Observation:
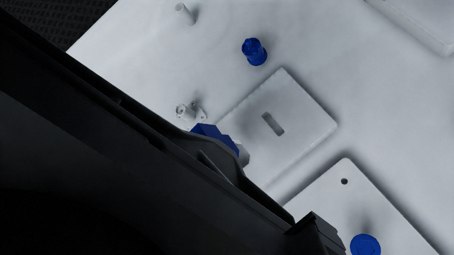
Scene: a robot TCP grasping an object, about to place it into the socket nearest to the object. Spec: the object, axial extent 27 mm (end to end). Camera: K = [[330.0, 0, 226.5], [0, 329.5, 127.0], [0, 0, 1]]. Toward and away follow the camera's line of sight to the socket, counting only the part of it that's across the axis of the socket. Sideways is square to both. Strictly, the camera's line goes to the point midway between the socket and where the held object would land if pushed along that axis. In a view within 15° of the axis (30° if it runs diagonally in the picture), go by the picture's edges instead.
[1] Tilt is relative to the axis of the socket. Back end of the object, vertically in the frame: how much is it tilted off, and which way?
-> 14°, down
